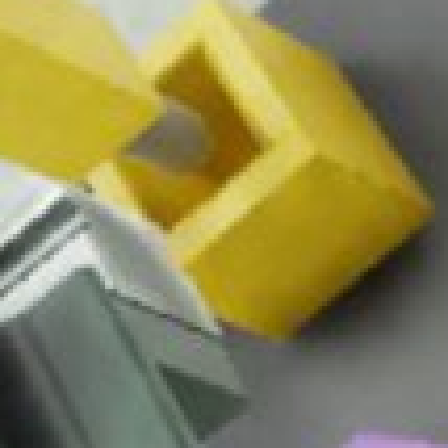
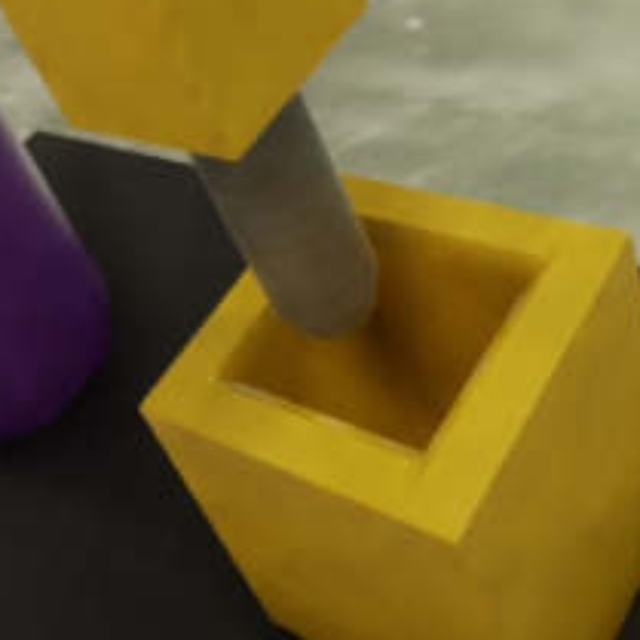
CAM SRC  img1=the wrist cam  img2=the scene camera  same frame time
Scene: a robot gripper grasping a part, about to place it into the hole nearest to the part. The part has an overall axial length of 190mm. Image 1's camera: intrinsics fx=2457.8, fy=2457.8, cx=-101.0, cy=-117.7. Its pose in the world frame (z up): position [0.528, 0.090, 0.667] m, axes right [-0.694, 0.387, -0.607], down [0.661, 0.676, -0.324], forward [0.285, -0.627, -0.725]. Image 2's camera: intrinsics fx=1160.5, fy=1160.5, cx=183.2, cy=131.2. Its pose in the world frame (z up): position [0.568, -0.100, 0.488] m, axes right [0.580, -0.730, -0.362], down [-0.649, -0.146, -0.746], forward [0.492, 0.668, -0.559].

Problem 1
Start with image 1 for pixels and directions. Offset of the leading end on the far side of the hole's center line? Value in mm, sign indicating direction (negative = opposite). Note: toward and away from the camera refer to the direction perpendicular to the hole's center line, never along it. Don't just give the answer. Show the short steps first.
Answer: Image 1: leading end at (190,147), hole at (180,139)
Image 2: leading end at (337,310), hole at (377,321)
Let g be the gap along the axis, d the offset away from image 1's camera, and s the offset downward in image 1
s ≈ 0.4 mm
In image 1 it looks -1.4 mm out along the axis: 0.57 g + 0.82 d = -1.4
In image 2 it looks 1.7 mm out along the axis: 0.69 g - 0.23 d + 0.68 s = 1.7
Solving: g = 1.2 mm, d = -2.6 mm
So: -2.6

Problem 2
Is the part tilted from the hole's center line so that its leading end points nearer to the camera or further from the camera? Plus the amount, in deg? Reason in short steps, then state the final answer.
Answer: If it were straight, the part would be seen about 35° from end-on
It's seen about 32° from end-on
Its tail end leans 35 - 32 = 3° nearer to the camera, so its leading end points further from the camera
So: further, 3 deg

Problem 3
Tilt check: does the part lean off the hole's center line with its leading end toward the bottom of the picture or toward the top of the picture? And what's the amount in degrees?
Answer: 0 deg

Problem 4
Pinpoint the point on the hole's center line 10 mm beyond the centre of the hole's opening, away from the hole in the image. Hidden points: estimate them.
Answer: (135,118)

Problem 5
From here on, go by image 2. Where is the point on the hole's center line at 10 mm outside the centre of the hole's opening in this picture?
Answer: (336,220)

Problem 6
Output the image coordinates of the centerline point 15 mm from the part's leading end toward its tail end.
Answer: (260,154)

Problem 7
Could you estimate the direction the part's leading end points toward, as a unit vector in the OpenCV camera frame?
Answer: [0.40, 0.74, 0.54]

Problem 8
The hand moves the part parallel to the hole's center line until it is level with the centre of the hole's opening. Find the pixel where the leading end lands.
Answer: (342,321)

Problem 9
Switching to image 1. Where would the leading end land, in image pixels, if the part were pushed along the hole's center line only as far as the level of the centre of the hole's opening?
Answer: (196,150)
